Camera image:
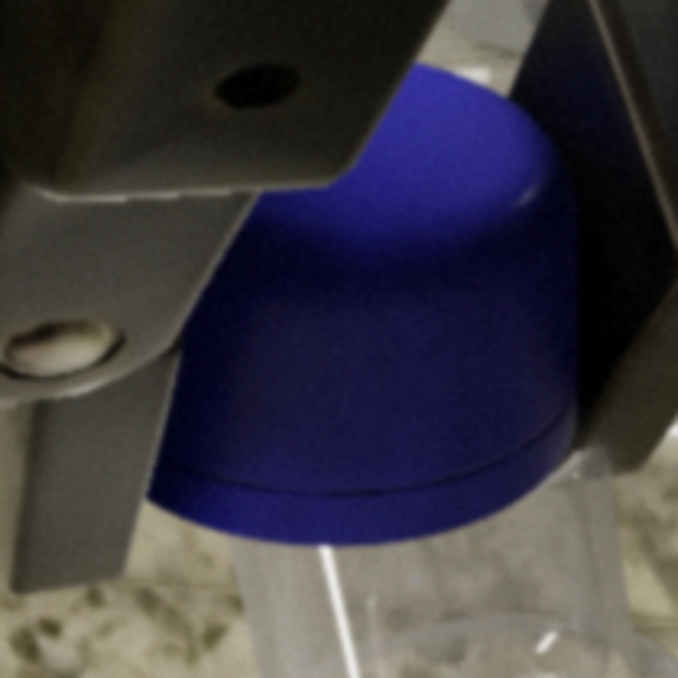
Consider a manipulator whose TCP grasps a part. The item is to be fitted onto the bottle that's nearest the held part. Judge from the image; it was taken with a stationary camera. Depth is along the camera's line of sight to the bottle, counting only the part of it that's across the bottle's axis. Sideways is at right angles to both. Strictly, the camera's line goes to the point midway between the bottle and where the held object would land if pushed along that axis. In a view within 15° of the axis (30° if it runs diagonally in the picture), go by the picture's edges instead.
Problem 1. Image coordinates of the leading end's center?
[340, 411]
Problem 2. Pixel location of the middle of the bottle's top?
[414, 456]
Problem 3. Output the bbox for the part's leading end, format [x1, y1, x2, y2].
[91, 291, 576, 550]
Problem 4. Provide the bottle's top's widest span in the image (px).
389
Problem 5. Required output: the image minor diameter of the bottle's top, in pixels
139
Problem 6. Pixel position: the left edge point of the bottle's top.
[214, 489]
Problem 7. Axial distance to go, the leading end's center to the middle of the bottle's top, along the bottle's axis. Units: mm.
4.7 mm
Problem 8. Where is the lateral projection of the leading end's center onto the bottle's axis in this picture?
[402, 392]
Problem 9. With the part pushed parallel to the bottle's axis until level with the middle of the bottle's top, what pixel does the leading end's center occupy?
[354, 476]
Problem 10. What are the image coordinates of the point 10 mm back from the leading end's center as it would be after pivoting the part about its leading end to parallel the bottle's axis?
[311, 264]
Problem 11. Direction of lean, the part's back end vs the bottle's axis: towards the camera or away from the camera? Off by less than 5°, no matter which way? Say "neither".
Towards
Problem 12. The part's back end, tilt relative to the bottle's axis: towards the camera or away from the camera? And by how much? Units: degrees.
14° towards
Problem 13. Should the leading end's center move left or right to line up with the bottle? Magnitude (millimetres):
4.0 mm right
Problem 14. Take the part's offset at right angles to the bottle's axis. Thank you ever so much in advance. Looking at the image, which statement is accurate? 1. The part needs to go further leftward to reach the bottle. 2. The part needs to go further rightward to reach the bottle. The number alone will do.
2
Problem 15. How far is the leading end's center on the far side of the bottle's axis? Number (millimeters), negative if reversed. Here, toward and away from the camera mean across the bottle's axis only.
-1.7
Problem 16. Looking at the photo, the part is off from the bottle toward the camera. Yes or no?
Yes
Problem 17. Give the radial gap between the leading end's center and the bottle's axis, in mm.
4.4
